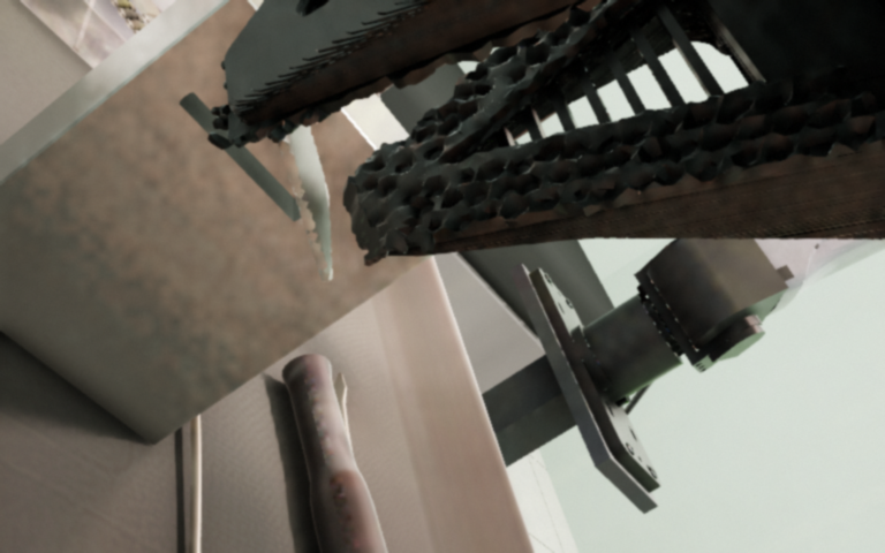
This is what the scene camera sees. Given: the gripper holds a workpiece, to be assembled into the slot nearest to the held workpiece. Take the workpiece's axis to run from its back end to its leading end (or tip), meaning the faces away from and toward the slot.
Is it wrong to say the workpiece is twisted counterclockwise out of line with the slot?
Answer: Yes
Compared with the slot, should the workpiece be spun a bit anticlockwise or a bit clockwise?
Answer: anticlockwise
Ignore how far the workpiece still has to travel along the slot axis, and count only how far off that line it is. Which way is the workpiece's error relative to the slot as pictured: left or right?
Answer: Right
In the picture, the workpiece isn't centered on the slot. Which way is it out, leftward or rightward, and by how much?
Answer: Rightward, 9.0 mm
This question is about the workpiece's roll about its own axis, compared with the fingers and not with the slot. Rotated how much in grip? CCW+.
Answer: -24.5°
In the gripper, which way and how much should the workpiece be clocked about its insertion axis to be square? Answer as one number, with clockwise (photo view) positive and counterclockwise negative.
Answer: -24.5°
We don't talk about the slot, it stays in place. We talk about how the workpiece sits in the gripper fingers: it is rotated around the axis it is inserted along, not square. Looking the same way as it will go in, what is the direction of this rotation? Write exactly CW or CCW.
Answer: CW
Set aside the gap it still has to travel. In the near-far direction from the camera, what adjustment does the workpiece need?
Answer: Move it farther from the camera.
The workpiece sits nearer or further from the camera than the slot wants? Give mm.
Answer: Nearer, 22.4 mm.
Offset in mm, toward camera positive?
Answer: 22.4 mm
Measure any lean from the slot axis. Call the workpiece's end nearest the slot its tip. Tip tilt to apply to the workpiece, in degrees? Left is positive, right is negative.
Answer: -1.7°
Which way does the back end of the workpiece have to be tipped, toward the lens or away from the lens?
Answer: Toward the lens
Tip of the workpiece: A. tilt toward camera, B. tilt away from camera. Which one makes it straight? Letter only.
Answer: B
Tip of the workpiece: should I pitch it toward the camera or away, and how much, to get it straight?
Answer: Away, 15.6°
